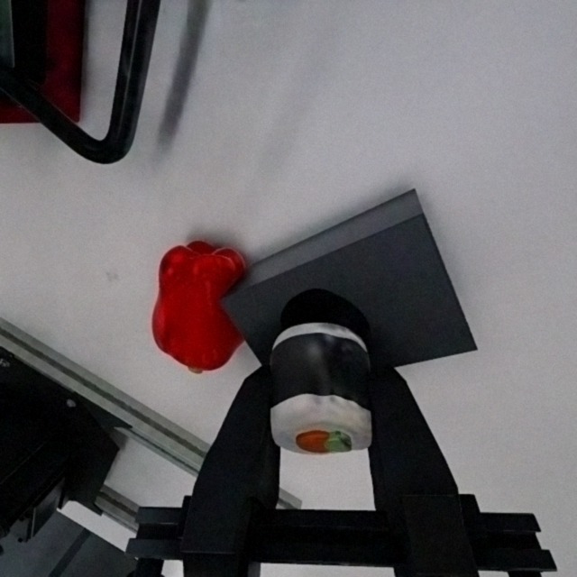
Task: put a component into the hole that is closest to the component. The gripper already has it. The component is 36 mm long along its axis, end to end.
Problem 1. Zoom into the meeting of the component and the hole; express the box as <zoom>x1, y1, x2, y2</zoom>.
<zoom>180, 277, 480, 577</zoom>
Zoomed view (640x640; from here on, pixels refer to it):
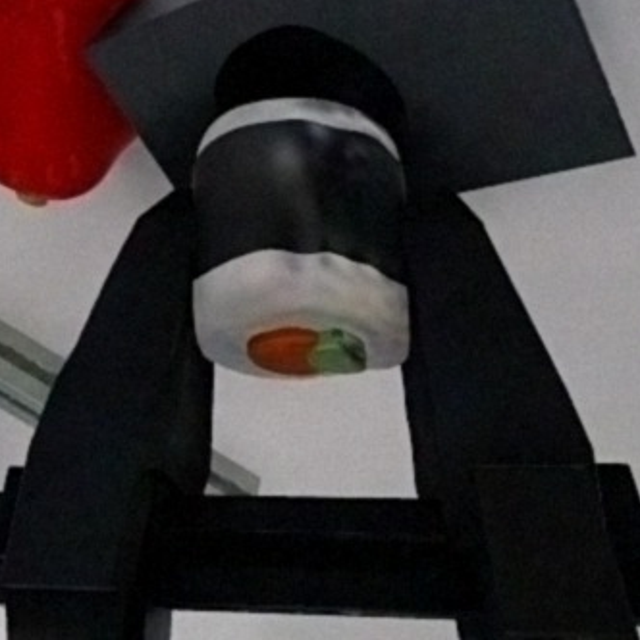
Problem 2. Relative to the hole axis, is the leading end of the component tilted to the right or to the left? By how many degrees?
Left, 16.7°
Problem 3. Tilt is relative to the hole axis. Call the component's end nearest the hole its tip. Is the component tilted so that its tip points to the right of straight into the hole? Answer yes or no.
no
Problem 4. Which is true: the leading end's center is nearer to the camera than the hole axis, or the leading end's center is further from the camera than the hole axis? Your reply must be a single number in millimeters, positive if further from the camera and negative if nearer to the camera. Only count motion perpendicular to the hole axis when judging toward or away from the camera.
-0.5
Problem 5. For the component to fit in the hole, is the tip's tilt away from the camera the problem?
No
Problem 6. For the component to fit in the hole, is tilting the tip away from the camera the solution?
Yes
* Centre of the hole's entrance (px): (308, 112)
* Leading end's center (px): (296, 149)
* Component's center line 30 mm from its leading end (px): (304, 324)
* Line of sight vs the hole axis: 37.0°
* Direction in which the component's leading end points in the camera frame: [0.03, -0.72, 0.70]
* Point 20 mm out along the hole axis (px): (287, 180)
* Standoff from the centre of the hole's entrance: 12.3 mm
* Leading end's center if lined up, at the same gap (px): (296, 152)
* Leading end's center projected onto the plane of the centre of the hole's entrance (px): (308, 110)
